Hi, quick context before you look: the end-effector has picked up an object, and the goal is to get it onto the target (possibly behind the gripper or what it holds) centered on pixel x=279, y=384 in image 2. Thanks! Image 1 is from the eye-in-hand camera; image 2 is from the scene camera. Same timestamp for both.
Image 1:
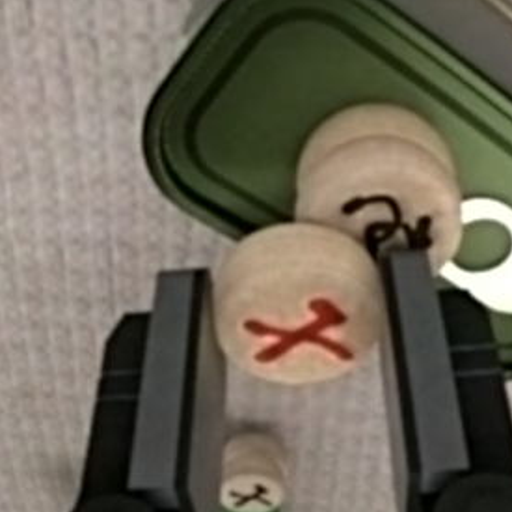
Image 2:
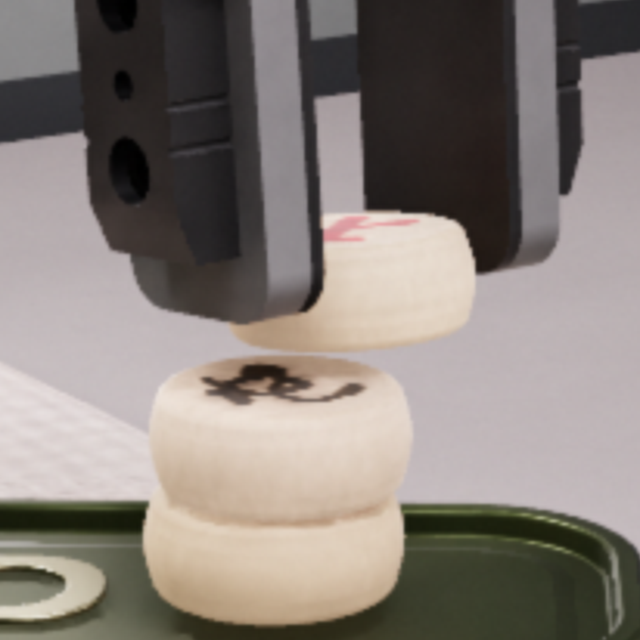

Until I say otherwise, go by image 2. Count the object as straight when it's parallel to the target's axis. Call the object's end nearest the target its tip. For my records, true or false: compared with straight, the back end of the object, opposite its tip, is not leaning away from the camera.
False

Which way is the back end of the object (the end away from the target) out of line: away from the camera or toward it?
Away from the camera

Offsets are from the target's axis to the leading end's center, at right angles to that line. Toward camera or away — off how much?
12.3 mm away from the camera.

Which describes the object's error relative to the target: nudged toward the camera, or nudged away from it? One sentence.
It's nudged away from the camera.

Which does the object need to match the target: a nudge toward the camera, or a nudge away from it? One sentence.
It needs a nudge toward the camera.

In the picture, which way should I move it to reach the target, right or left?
left

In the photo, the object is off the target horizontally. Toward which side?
The right side

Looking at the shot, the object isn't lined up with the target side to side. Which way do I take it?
Left

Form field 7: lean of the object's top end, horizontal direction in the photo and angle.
Left, 3°

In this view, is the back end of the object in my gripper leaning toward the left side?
Yes
